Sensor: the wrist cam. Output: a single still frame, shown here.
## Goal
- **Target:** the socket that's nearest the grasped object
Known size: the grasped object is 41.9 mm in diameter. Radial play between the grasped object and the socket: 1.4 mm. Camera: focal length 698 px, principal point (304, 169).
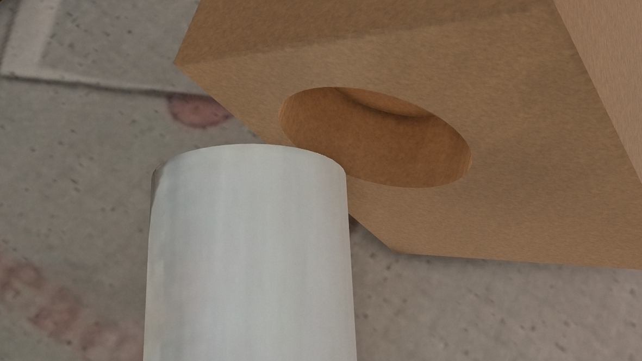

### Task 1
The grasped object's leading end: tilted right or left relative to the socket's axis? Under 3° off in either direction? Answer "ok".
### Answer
Left

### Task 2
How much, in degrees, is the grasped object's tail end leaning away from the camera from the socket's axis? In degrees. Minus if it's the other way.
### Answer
0.5
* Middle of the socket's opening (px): (372, 142)
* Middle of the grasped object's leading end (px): (249, 181)
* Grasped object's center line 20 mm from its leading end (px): (250, 271)
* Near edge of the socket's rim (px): (395, 97)
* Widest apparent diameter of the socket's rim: 200 px
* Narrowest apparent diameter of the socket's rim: 88 px
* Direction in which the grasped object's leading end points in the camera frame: [-0.04, -0.93, 0.36]
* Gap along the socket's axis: 17.5 mm
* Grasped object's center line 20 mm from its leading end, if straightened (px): (219, 266)
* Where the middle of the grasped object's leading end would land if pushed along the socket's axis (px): (274, 112)
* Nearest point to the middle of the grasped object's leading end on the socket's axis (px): (352, 212)
